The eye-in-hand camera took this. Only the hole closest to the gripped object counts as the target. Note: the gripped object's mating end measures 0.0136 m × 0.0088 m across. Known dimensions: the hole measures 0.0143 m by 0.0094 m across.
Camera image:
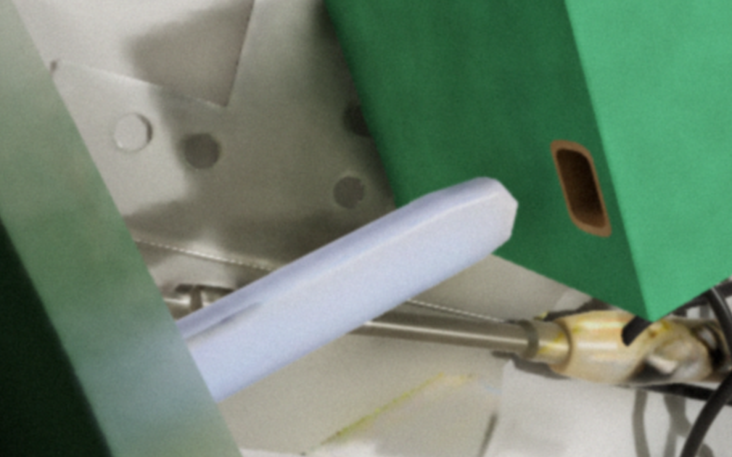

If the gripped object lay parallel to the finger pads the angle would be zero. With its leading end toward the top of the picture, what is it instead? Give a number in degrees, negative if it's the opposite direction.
-1
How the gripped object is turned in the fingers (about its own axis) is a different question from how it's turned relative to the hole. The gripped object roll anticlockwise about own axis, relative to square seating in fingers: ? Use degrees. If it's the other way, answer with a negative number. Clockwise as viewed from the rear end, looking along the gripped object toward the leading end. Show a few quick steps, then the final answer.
Across its leading end, its midline runs from (503, 179) to (513, 211)
Square in the fingers, that would run from (503, 179) to (513, 211)
So it's rolled about 0°
=> 0
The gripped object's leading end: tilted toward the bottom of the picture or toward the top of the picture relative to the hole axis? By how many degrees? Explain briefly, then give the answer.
Leading end at (508, 195)
50 mm back along its center line: (253, 330)
If it were straight, that would be at (252, 327)
The difference has a component of 3.5 px toward the bottom of the picture
At about 6.31 px/mm, that's 3.5 / 6.31 = 0.6 mm
Its rear end leans asin(0.6 / 50) = 1° that way, so its leading end points toward the top of the picture
=> 1° up
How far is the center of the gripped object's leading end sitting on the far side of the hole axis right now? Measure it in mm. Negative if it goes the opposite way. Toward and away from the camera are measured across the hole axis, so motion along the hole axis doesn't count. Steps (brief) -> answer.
Leading end at (508, 195), hole at (580, 188)
Gap along the axis ≈ 8.4 mm
Pushed straight in, it lands at (547, 176)
Its miss has a component of 23.6 px further from the camera
Scale that way ≈ 2.86 px/mm
Offset = 23.6 / 2.86 = 8.3 mm
=> 8.3
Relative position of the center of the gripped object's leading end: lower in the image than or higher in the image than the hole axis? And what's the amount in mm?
4.5 mm higher
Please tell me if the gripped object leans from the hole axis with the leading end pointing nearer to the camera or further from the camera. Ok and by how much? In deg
0°
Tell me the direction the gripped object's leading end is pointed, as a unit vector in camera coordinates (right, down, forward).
[0.85, -0.44, 0.28]
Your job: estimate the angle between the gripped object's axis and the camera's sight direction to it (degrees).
65
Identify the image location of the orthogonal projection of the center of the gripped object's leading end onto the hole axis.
(540, 209)
